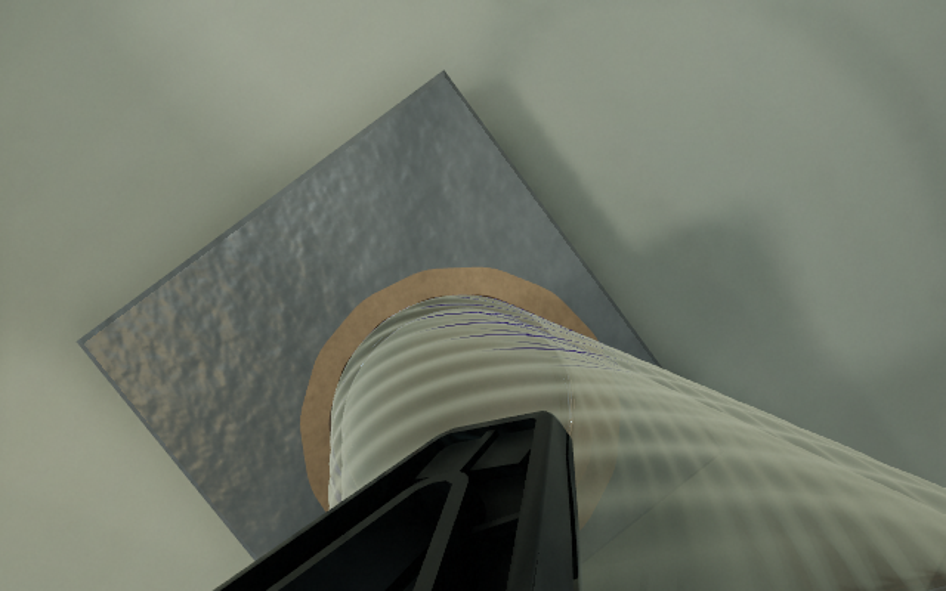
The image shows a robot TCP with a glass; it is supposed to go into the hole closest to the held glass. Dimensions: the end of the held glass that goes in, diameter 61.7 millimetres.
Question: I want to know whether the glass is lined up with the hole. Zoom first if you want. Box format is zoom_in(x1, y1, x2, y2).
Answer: zoom_in(210, 1, 800, 591)
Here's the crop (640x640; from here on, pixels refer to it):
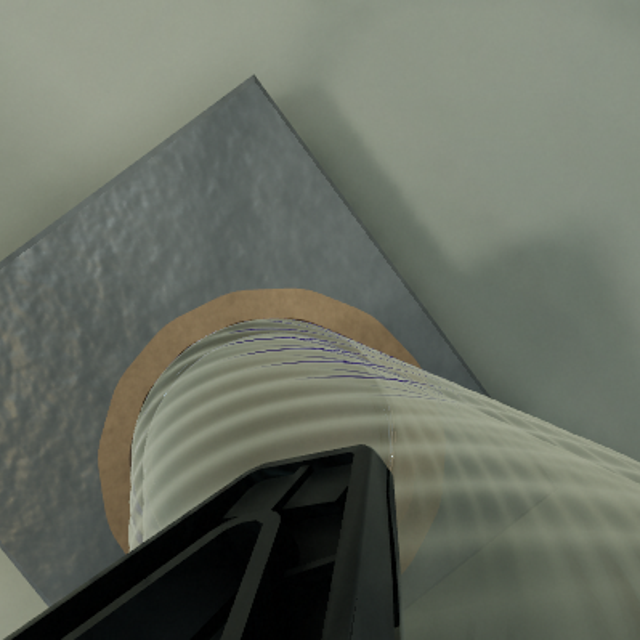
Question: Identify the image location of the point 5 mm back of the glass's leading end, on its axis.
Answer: (272, 457)
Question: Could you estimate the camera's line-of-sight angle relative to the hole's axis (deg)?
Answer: 12°
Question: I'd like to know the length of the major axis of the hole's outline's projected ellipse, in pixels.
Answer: 289 px
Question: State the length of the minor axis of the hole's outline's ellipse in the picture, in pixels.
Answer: 282 px
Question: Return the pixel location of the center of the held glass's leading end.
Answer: (267, 449)
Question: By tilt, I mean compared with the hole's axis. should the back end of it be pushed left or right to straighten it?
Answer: left
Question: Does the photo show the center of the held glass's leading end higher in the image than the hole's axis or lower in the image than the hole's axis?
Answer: higher
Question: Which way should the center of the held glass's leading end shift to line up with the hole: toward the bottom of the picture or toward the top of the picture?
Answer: down
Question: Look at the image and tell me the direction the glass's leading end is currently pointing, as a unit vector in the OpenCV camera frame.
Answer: [-0.23, -0.20, 0.95]
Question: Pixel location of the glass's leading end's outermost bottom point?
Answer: (262, 574)
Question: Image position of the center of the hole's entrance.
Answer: (275, 462)
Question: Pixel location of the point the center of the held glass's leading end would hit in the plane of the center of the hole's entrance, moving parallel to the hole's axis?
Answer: (264, 444)
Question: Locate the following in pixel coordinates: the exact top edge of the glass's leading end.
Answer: (272, 317)
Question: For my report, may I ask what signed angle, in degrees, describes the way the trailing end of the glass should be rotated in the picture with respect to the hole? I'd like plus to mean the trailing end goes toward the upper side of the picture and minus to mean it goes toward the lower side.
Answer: +9°
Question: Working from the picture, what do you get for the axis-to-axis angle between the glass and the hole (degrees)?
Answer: 12°
